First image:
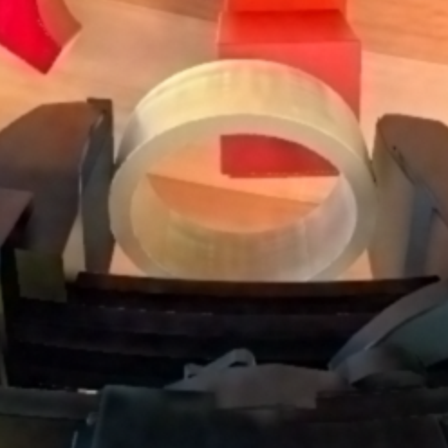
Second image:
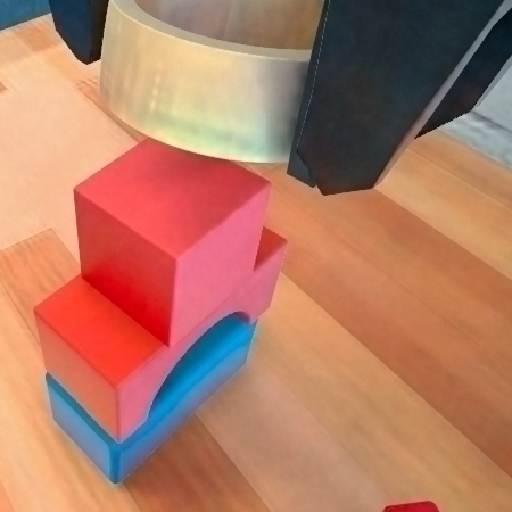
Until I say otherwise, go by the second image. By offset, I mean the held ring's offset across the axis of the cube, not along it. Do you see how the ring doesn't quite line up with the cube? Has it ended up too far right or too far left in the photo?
It's ended up too far right.
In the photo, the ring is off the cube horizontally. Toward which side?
The right side
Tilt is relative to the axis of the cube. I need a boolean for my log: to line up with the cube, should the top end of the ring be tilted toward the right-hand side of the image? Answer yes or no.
no
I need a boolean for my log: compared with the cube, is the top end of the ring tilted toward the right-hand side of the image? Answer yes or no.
yes
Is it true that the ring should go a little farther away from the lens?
Yes
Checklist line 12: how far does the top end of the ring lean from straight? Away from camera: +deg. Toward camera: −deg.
11°
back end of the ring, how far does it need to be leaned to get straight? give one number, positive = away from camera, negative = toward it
-11°
